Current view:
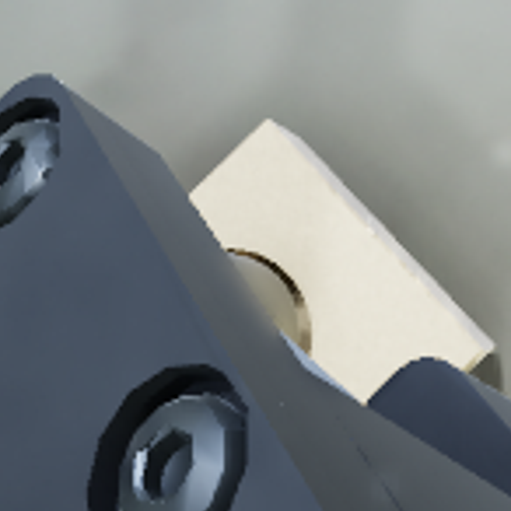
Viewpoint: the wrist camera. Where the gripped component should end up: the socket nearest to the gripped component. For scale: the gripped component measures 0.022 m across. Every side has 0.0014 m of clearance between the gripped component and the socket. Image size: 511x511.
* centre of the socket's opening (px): (232, 331)
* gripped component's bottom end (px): (230, 329)
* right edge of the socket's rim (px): (312, 332)
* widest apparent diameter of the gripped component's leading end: 152 px
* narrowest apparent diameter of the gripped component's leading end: 136 px
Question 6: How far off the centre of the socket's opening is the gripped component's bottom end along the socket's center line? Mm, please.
Unclear from nearly end-on: probably 0 to 8 mm. A side view would help.
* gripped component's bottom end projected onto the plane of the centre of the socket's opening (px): (234, 329)
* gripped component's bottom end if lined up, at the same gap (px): (228, 331)
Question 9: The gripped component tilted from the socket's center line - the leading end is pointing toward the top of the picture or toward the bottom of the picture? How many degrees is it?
down, 3°
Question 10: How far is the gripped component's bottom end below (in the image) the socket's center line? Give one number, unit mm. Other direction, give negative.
-0.3
